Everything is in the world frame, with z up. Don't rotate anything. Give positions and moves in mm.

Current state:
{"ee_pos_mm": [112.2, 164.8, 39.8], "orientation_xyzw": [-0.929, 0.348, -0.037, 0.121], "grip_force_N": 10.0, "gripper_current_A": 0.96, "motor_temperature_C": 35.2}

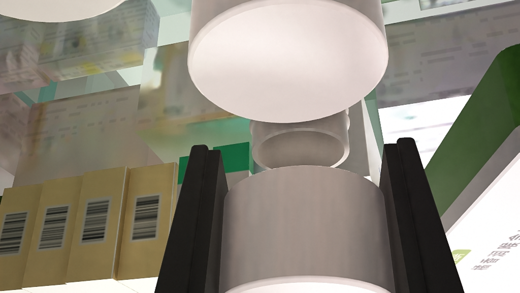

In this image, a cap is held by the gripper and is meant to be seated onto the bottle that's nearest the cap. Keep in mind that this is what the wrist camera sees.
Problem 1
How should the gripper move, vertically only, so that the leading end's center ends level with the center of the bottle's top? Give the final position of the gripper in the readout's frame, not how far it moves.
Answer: [112.2, 164.8, 24.5]
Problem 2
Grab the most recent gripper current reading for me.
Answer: 0.96 A
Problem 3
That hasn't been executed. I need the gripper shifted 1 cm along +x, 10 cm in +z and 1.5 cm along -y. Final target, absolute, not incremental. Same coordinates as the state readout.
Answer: [122.2, 149.8, 139.8]
